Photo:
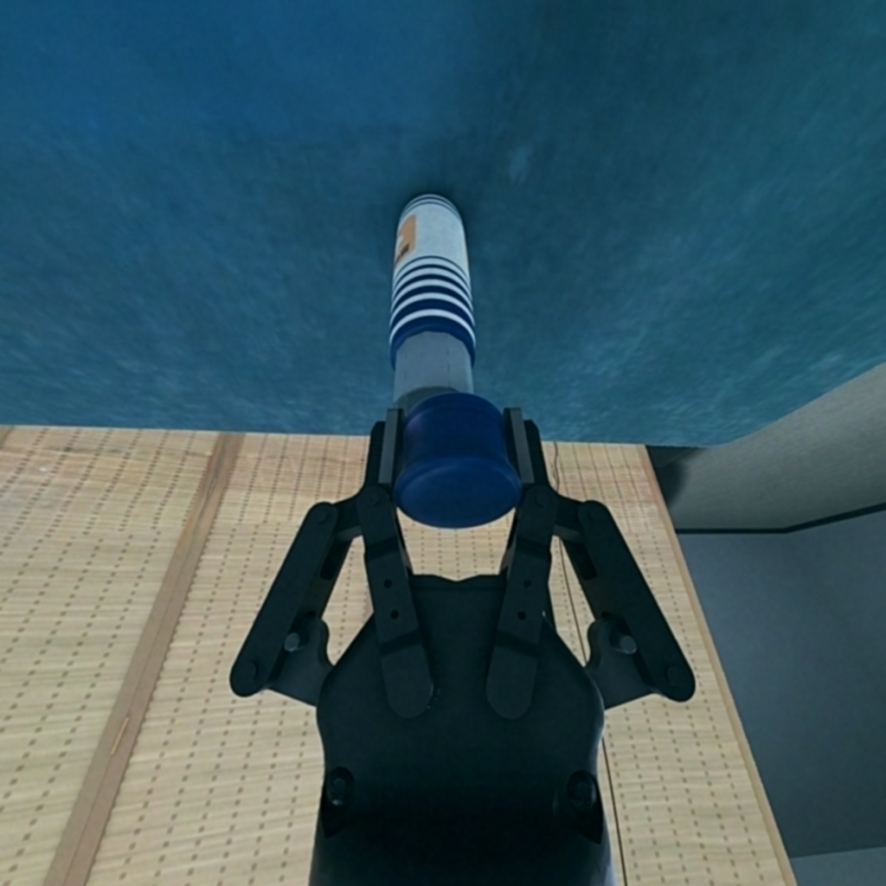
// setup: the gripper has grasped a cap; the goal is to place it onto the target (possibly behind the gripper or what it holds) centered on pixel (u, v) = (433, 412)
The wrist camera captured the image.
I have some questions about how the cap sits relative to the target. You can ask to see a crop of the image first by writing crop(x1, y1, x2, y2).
crop(310, 310, 550, 550)
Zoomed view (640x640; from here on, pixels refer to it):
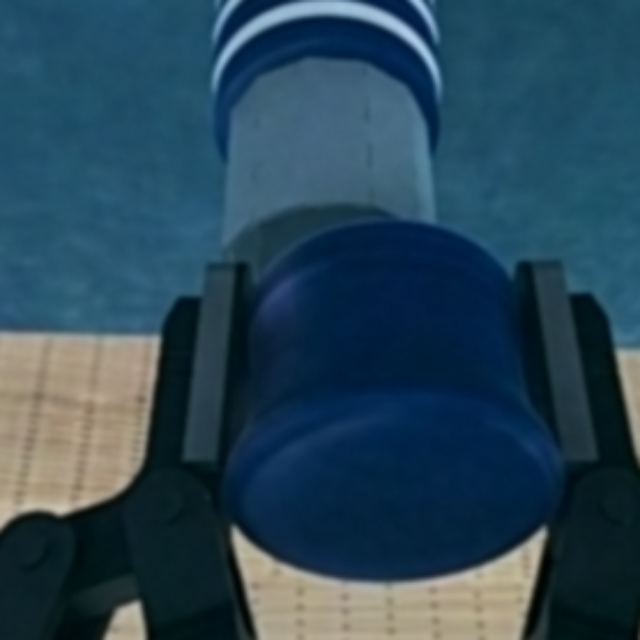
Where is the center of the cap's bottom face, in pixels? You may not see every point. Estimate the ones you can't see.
(382, 323)
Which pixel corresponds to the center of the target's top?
(329, 273)
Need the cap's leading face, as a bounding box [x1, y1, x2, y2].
[248, 218, 517, 404]
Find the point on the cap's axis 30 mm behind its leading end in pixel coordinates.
(391, 468)
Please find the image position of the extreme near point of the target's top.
(324, 200)
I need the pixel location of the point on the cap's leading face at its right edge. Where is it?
(516, 318)
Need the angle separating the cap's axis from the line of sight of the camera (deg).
47°
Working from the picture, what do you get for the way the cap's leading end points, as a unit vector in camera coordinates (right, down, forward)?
[-0.02, -0.75, 0.66]
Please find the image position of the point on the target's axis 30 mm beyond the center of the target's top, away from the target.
(332, 418)
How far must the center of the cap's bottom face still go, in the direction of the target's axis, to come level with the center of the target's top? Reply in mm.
13.3 mm
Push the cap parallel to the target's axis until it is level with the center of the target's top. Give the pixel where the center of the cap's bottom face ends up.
(379, 261)
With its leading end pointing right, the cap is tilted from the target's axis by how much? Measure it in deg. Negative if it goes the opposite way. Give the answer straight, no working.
0
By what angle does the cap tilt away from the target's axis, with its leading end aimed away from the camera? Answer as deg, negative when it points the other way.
+11
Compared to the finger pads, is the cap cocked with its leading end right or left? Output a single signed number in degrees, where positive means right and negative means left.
-2
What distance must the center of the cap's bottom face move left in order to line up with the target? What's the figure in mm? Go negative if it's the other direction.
+9.2
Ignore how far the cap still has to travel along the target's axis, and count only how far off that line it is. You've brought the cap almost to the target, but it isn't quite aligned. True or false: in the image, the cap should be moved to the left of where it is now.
True
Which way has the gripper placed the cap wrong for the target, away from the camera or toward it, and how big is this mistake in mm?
Toward the camera, 3.0 mm.
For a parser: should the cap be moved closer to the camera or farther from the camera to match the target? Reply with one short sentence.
It should be moved farther from the camera.
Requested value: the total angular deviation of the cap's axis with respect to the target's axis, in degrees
11°
